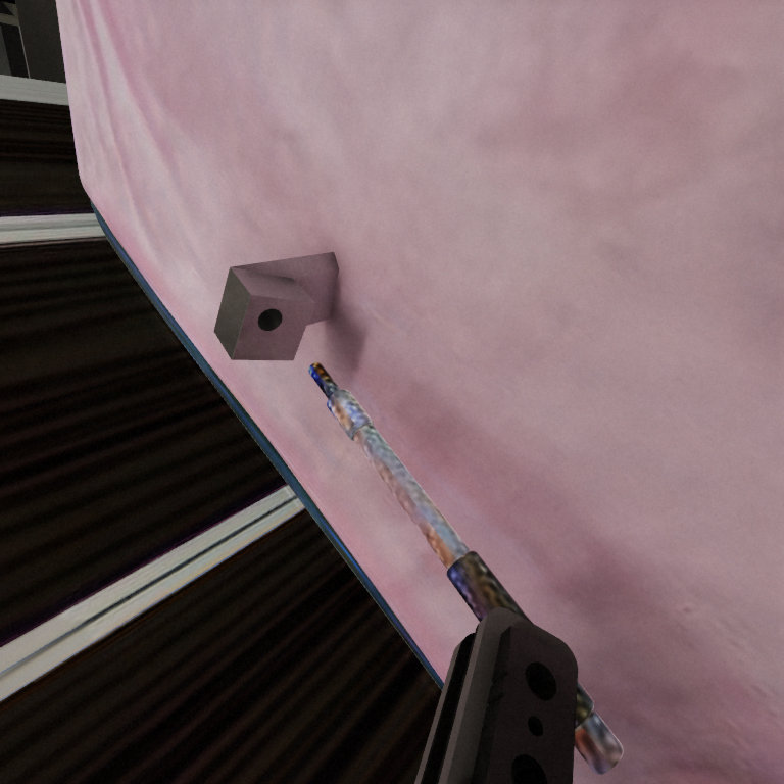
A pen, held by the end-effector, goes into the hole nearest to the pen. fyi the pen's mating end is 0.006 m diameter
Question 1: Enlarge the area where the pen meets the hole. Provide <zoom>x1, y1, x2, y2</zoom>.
<zoom>230, 290, 390, 450</zoom>
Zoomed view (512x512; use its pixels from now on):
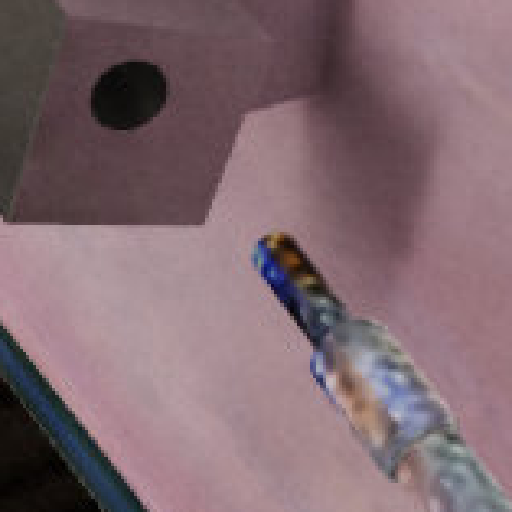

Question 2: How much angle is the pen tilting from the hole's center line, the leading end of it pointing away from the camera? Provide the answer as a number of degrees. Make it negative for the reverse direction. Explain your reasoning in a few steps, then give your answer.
Leading end at [270, 247]
30 mm back along its center line: [391, 409]
If it were straight, that would be at [394, 404]
The difference has a component of 2.4 px away from the camera
At about 4.91 px/mm, that's 2.4 / 4.91 = 0.5 mm
Its back end leans asin(0.5 / 30) = 1° that way, so its leading end points toward the camera
Answer: -1

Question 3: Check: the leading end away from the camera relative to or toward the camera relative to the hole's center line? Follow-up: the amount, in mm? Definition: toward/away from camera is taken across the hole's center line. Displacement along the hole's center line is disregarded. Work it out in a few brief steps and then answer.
Leading end at [270, 247], hole at [129, 96]
Gap along the axis ≈ 34.3 mm
Pushed straight in, it lands at [155, 101]
Its miss has a component of 19.5 px away from the camera
Scale that way ≈ 5.84 px/mm
Offset = 19.5 / 5.84 = 3.3 mm
Answer: away, 3.3 mm

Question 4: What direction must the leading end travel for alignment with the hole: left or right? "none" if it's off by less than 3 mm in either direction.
none
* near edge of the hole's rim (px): [108, 69]
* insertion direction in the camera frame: [-0.57, -0.62, 0.54]
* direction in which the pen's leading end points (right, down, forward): [-0.56, -0.64, 0.53]
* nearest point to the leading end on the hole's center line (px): [243, 244]
